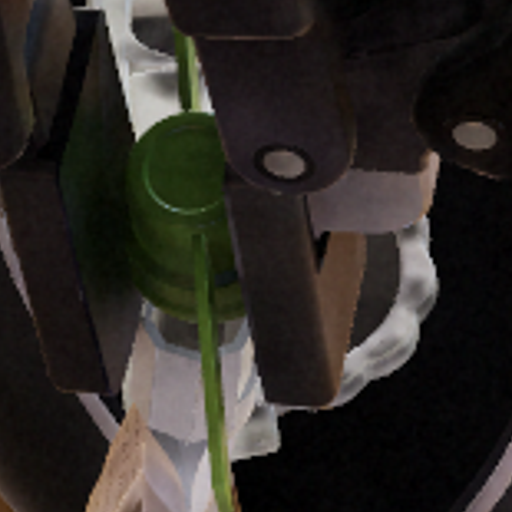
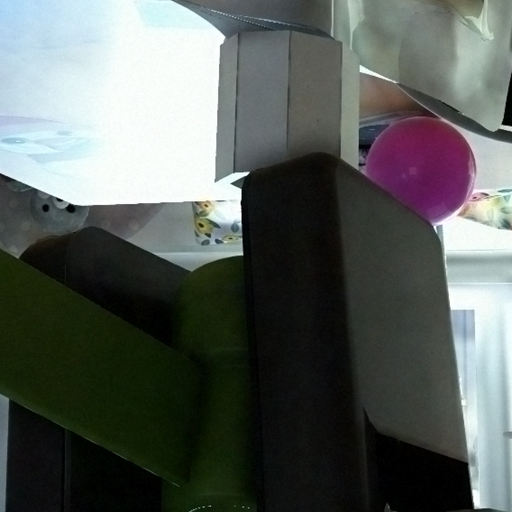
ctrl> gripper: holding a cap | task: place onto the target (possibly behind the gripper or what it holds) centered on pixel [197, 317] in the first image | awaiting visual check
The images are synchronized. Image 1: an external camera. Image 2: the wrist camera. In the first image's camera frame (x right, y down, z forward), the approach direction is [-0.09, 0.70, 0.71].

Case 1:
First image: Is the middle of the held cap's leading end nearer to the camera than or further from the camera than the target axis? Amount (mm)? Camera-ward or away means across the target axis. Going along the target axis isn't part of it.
0.4 mm further

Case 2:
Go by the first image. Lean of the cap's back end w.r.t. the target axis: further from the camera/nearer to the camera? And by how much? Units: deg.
25° nearer

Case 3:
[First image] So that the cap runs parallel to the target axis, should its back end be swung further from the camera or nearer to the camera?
Further

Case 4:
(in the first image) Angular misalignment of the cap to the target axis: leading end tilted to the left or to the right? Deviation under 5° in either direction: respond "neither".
Right

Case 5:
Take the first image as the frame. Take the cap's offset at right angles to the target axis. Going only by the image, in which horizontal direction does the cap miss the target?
Rightward
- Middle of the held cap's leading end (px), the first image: (211, 242)
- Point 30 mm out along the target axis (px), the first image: (220, 107)
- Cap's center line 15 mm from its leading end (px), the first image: (197, 188)
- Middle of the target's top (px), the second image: (286, 185)
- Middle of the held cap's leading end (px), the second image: (280, 309)
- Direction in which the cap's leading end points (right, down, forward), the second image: [0.12, -0.78, 0.61]
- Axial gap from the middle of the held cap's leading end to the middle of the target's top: 10.8 mm
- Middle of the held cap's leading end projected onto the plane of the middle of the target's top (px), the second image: (283, 186)
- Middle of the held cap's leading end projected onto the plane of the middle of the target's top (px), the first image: (203, 315)
